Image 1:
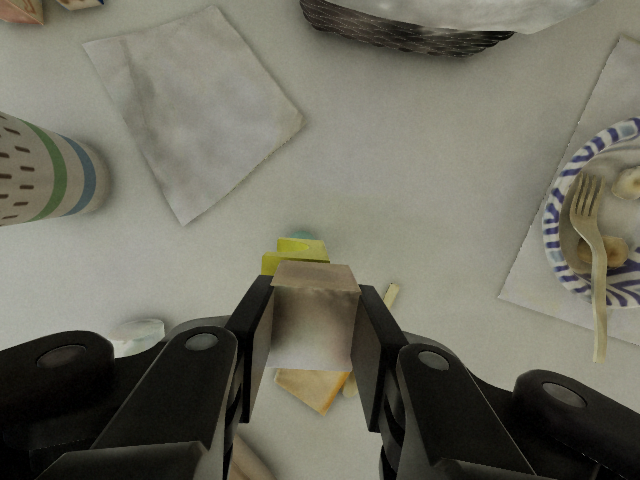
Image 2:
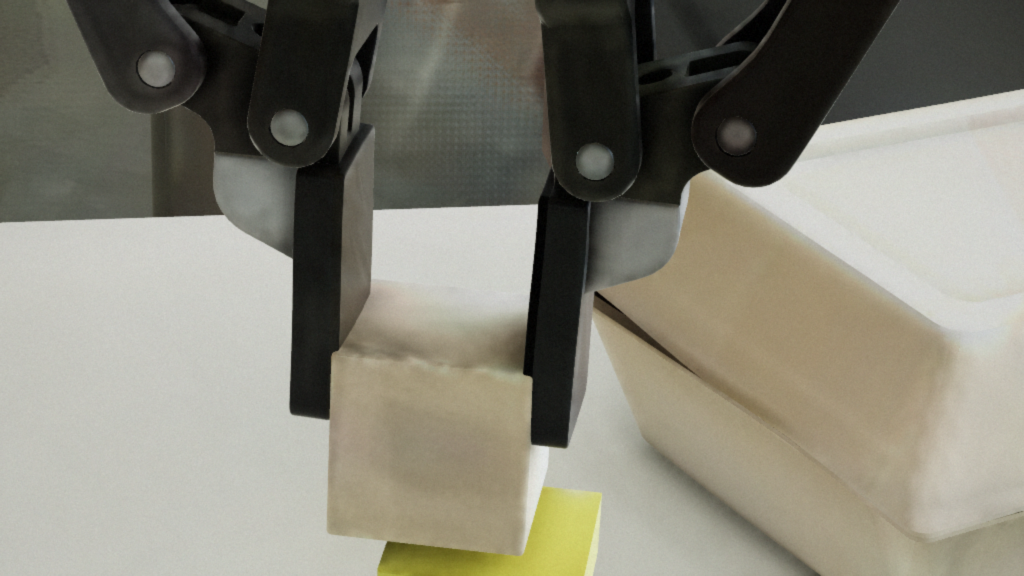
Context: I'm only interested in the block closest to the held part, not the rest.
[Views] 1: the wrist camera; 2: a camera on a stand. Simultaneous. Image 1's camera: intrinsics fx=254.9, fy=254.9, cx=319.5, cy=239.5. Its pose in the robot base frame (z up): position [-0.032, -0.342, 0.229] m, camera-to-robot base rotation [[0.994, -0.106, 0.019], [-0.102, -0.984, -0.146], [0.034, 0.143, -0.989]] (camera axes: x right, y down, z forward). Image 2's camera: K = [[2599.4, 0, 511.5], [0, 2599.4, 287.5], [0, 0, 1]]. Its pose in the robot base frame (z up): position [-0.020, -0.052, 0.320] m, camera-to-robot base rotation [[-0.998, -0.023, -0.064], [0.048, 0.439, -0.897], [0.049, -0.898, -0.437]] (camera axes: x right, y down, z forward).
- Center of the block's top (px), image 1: (293, 290)
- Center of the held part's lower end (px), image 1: (312, 294)
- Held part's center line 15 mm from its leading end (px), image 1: (312, 310)
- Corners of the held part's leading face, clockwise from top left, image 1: (280, 259), (349, 264), (342, 327), (276, 322)
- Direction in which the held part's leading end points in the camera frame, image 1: [-0.03, -0.20, 0.98]
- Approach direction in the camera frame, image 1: [-0.03, -0.14, 0.99]
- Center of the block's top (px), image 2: (492, 529)
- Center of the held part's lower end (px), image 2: (440, 501)
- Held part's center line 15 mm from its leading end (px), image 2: (444, 409)
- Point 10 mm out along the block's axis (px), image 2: (496, 470)
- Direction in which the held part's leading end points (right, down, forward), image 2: [-0.05, 0.92, 0.39]
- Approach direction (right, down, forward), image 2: [-0.05, 0.90, 0.44]
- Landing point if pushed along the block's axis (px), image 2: (439, 525)
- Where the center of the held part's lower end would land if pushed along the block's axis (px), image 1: (312, 290)
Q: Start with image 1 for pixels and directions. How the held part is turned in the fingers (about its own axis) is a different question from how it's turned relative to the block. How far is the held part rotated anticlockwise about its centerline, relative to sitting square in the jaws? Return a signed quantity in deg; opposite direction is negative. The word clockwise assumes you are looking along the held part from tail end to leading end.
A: 1.1
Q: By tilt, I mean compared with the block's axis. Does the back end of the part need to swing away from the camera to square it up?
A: No
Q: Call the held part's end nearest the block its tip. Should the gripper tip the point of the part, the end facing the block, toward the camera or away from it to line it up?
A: Away from it
